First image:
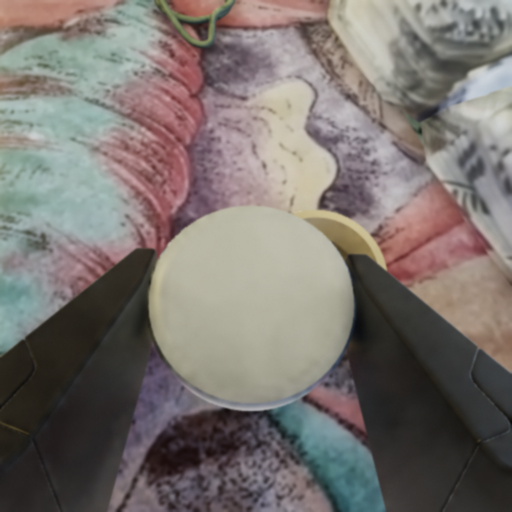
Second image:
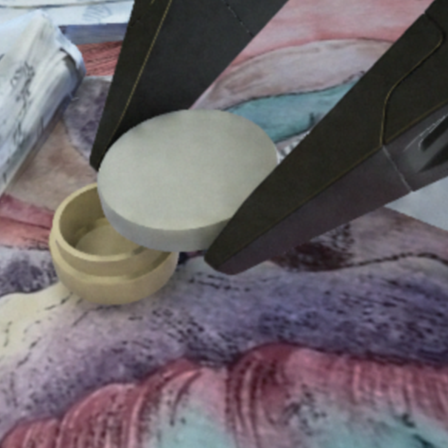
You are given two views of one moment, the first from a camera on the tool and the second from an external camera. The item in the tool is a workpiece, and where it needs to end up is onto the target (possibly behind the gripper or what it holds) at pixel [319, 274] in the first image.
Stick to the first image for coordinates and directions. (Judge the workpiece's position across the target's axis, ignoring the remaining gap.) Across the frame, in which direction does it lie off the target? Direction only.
left
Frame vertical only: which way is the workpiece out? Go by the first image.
Toward the bottom
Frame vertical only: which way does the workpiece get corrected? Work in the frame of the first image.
Toward the top
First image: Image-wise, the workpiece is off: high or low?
Low
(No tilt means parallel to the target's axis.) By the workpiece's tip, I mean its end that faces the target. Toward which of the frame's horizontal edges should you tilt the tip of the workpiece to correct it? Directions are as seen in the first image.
Toward the top edge
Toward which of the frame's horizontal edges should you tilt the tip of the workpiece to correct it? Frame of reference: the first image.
Toward the top edge
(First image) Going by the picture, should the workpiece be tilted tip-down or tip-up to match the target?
tip-up
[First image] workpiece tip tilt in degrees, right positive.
2
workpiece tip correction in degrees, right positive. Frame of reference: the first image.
-2
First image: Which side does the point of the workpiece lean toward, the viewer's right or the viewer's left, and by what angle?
The viewer's right, 2°
